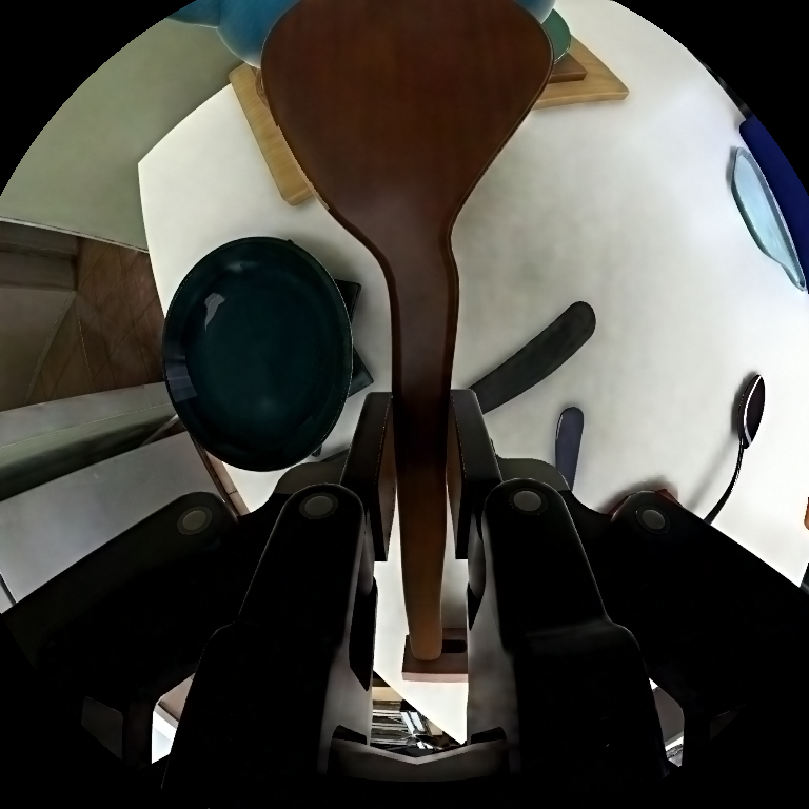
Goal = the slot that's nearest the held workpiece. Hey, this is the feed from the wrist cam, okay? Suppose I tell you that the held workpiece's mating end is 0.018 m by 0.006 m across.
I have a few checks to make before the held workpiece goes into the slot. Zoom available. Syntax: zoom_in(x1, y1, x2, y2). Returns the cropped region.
zoom_in(370, 570, 500, 700)
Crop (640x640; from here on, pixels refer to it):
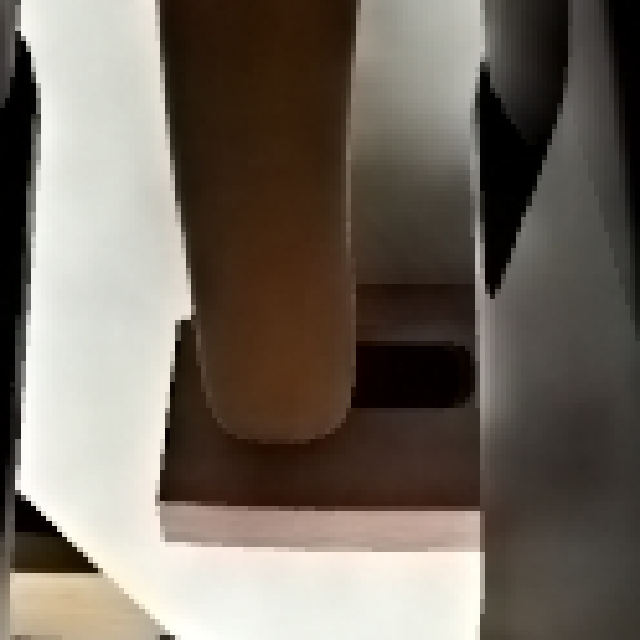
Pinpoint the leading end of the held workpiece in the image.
(278, 426)
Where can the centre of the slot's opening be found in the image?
(383, 375)
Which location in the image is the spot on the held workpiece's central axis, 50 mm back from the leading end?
(281, 293)
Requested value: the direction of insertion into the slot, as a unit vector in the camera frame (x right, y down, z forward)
[0.04, 0.90, 0.43]
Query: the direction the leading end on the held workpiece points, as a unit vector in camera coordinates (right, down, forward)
[0.05, 0.90, 0.43]
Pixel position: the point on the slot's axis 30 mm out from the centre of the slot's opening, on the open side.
(398, 295)
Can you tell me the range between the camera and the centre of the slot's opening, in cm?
23.1 cm
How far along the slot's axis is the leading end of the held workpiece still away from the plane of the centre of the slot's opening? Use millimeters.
0.4 mm
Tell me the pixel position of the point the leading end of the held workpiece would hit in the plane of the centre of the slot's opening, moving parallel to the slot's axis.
(278, 427)
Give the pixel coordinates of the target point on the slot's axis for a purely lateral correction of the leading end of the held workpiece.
(383, 374)
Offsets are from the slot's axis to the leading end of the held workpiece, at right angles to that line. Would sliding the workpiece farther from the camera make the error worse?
No
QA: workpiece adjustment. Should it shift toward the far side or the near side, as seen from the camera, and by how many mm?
Far side, 9.5 mm
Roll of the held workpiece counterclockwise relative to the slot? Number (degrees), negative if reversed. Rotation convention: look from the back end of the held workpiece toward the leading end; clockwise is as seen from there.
+3
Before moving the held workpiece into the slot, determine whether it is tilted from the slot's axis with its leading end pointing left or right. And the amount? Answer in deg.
0°
